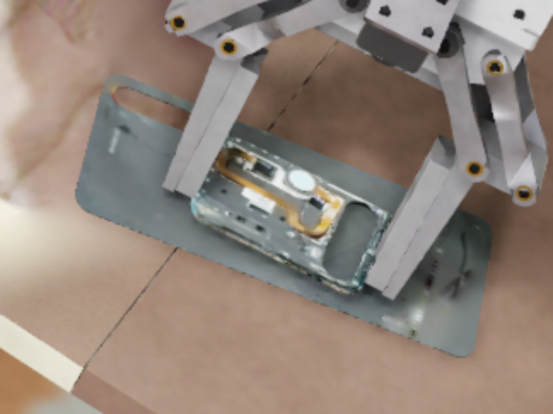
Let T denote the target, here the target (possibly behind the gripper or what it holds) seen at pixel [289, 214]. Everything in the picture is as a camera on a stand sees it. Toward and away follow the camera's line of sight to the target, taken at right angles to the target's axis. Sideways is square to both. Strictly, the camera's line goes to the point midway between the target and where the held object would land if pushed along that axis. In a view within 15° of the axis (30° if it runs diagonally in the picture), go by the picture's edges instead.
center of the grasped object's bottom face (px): [289, 215]
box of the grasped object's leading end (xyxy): [184, 131, 391, 301]
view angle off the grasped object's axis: 47°
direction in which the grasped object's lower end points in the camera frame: [-0.39, 0.64, 0.67]
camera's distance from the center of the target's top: 152.1 cm
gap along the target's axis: 3.8 mm
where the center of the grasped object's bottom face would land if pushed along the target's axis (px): [285, 222]
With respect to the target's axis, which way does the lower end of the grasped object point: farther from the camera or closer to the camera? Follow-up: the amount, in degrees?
closer, 1°
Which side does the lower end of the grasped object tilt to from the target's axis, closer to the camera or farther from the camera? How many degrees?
closer, 1°
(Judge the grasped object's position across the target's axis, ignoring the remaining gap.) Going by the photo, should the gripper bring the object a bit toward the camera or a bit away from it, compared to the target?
A bit away from the camera, 4.4 mm.
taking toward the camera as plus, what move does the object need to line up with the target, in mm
-4.4 mm
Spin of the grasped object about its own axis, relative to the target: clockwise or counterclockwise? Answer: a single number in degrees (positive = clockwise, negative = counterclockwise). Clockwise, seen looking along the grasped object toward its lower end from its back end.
+8
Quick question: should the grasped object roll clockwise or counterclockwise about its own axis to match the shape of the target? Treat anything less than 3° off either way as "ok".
counterclockwise
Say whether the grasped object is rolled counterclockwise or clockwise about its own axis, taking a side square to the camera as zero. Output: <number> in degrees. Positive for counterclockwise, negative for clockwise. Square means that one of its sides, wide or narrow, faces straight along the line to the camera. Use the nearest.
+5
